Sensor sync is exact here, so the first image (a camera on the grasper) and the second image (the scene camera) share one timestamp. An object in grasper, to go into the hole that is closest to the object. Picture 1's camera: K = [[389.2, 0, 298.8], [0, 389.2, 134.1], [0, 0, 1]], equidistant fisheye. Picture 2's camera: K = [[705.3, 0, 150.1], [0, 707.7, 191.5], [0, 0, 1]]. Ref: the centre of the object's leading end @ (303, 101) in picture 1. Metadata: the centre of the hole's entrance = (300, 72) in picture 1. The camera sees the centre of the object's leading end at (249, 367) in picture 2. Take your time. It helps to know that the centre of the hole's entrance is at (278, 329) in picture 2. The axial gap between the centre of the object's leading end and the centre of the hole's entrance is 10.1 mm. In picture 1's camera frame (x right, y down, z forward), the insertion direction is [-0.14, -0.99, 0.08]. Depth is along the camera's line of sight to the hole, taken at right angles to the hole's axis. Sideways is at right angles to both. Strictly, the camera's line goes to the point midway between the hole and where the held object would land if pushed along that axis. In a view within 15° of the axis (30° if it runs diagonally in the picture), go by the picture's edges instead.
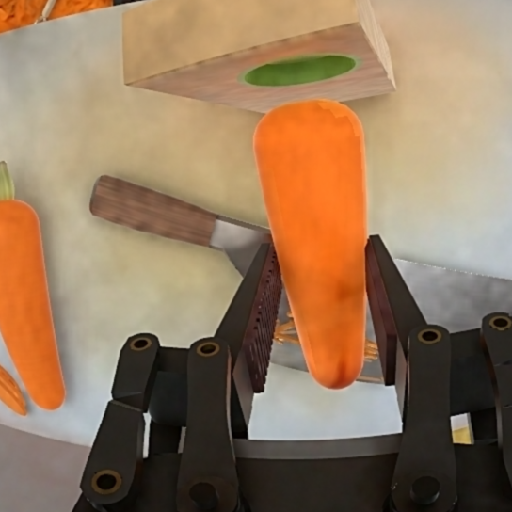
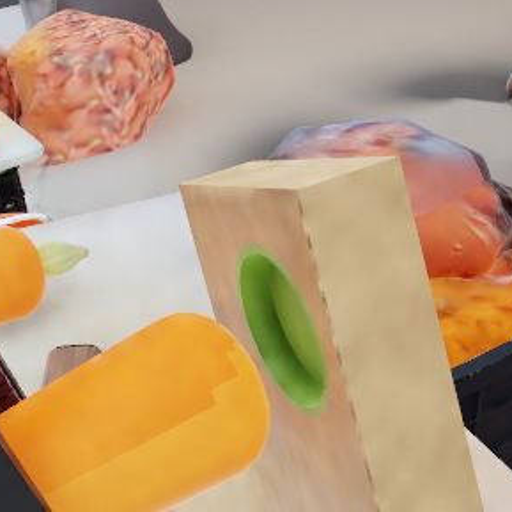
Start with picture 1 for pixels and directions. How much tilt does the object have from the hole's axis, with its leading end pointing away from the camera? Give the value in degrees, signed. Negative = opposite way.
-8.3
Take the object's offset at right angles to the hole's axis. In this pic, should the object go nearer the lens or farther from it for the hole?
Nearer
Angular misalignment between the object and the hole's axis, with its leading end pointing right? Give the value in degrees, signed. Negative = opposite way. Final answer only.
1.0
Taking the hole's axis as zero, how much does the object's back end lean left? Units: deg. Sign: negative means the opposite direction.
1.0
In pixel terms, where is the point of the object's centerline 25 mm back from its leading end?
(311, 160)
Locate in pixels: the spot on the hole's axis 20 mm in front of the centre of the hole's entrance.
(307, 122)
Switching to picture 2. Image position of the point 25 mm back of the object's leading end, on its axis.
(170, 409)
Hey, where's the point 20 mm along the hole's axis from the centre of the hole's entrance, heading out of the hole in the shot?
(213, 354)
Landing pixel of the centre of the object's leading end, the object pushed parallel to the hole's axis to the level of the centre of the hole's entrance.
(281, 354)
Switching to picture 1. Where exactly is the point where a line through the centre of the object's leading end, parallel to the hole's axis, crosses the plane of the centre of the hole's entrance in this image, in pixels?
(300, 77)
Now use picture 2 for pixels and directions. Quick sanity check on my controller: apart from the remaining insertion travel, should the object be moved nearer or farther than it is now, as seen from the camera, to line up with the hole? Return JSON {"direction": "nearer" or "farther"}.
{"direction": "nearer"}
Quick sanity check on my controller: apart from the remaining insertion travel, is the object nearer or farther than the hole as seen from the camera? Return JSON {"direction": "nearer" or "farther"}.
{"direction": "farther"}
